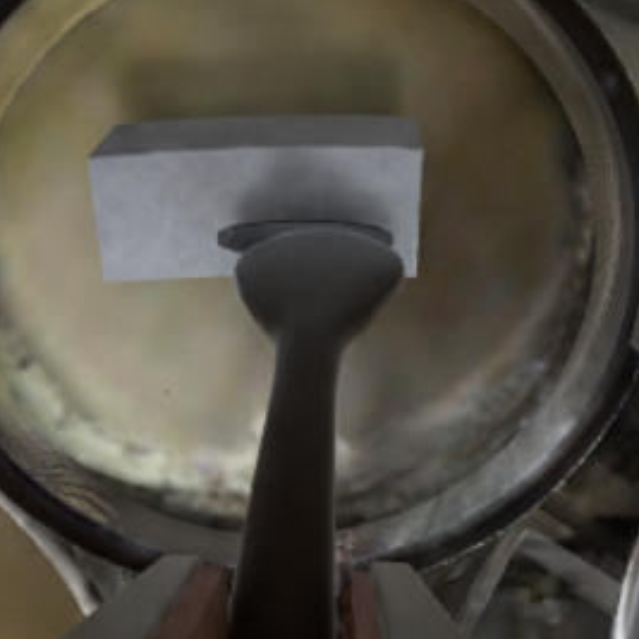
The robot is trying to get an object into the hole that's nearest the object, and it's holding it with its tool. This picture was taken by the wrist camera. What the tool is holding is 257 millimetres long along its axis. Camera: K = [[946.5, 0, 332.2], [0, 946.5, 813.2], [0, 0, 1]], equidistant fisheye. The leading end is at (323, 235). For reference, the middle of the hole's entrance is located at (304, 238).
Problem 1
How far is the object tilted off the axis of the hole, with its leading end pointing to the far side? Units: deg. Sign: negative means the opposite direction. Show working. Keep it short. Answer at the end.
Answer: If it were straight, the object would be seen about 21° from end-on
It's seen about 16° from end-on
Its rear end leans 21 - 16 = 5° to the near side, so its leading end points to the far side
Final answer: 5
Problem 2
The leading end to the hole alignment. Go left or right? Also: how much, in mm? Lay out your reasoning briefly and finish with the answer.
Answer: Leading end at (323, 235), hole at (304, 238)
Gap along the axis ≈ 0.2 mm
Pushed straight in, it lands at (323, 235)
Its miss has a component of 18.8 px right
Scale that way ≈ 4.0 px/mm
Offset = 18.8 / 4.0 = 4.7 mm
Final answer: Left, 4.7 mm
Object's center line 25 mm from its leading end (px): (321, 264)
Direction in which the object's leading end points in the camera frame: [0.02, -0.78, 0.63]
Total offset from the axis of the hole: 4.9 mm
